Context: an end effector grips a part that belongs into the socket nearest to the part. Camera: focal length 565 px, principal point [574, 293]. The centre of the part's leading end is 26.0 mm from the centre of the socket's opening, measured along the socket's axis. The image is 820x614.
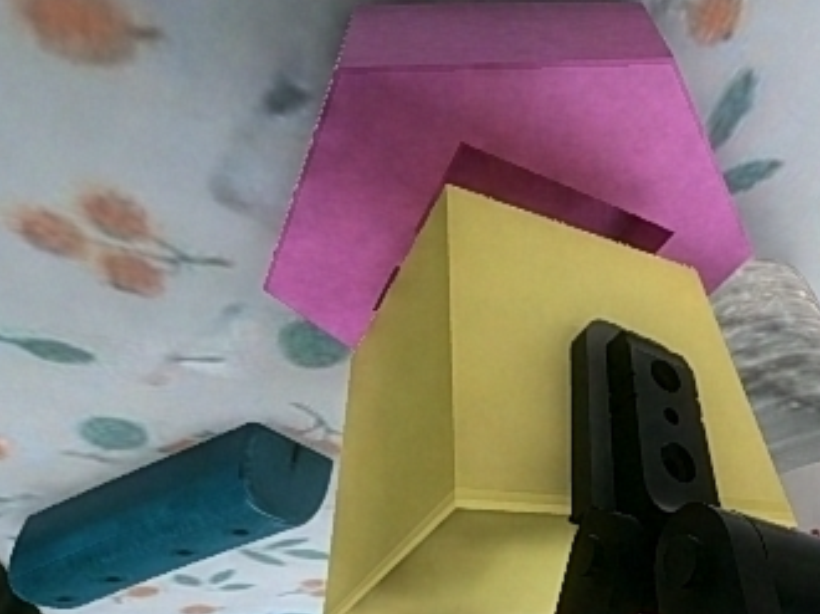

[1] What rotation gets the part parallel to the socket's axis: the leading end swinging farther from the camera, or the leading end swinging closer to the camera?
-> farther
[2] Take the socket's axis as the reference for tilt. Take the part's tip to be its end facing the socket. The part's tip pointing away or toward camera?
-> toward
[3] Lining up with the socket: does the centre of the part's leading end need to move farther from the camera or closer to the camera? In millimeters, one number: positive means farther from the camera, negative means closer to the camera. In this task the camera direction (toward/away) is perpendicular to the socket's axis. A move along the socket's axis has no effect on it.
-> 9
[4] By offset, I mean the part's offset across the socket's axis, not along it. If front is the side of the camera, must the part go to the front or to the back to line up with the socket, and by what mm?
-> To the back, 9 mm.
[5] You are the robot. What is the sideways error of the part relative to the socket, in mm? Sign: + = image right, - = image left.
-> -2 mm
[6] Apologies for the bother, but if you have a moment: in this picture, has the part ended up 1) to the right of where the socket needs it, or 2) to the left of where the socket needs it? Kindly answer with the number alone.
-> 2
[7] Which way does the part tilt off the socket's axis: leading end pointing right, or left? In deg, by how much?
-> left, 1°
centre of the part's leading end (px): [520, 315]
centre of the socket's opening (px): [521, 272]
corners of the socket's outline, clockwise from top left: [461, 139], [675, 232], [560, 359], [372, 310]
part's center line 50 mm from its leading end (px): [540, 492]
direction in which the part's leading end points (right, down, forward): [-0.15, -0.76, 0.63]
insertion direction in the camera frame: [-0.14, -0.72, 0.68]
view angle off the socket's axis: 45°
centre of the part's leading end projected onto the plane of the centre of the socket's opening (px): [513, 251]
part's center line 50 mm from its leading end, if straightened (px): [537, 487]
